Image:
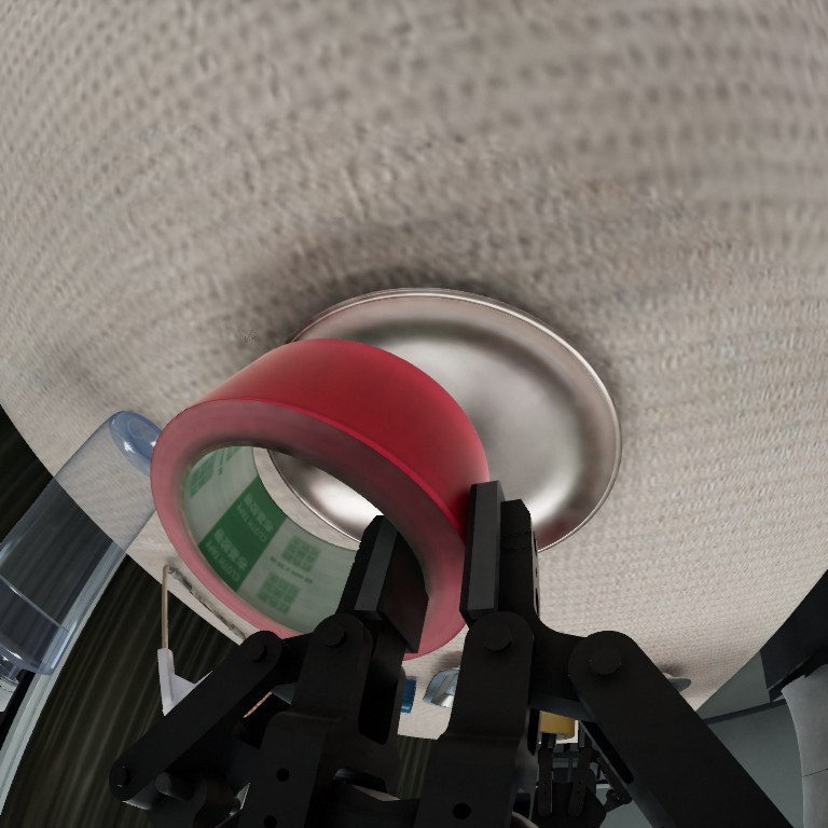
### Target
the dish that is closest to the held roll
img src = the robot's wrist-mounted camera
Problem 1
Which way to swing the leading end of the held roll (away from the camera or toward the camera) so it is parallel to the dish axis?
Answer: Toward

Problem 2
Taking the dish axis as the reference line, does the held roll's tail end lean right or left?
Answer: Left

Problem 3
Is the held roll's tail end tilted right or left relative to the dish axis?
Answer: Left
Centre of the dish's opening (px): (431, 469)
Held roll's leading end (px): (343, 476)
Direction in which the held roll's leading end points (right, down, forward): [0.21, -0.45, 0.87]
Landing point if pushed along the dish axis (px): (354, 450)
